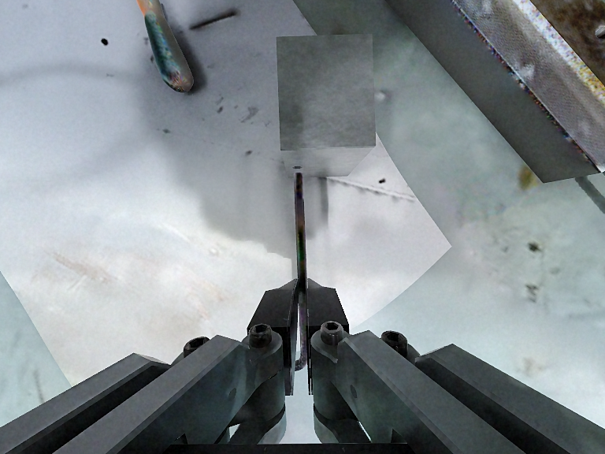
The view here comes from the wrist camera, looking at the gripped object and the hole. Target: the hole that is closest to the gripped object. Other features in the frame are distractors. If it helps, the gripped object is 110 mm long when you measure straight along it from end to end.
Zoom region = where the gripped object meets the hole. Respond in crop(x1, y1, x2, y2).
crop(240, 120, 340, 220)
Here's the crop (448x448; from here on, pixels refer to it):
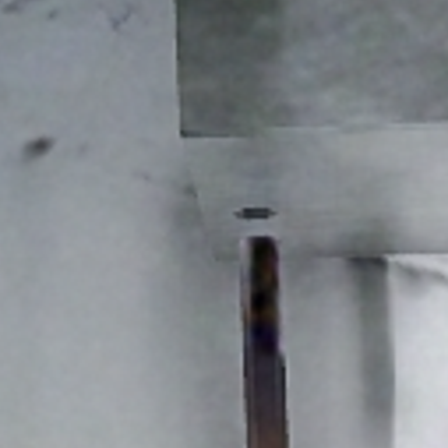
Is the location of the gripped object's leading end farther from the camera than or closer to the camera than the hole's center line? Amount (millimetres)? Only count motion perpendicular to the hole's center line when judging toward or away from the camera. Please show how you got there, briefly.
Leading end at (259, 241), hole at (255, 213)
Gap along the axis ≈ 4.1 mm
Pushed straight in, it lands at (258, 210)
Its miss has a component of 3.6 px closer to the camera
Scale that way ≈ 2.24 px/mm
Offset = 3.6 / 2.24 = 1.6 mm
Final answer: Closer, 1.6 mm
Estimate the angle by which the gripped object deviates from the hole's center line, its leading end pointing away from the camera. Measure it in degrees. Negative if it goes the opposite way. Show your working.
If it were straight, the gripped object would be seen about 75° from end-on
It's seen about 71° from end-on
Its rear end leans 75 - 71 = 4° closer to the camera, so its leading end points farther from the camera
Final answer: 4
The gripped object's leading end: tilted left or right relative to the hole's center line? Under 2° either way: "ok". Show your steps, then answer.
Leading end at (259, 241)
20 mm back along its center line: (265, 392)
If it were straight, that would be at (265, 394)
The difference has a component of 0.2 px right
At about 7.69 px/mm, that's 0.2 / 7.69 = 0.0 mm
Its rear end leans asin(0.0 / 20) = 0° that way
Final answer: ok
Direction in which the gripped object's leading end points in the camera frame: [-0.04, -1.00, 0.07]
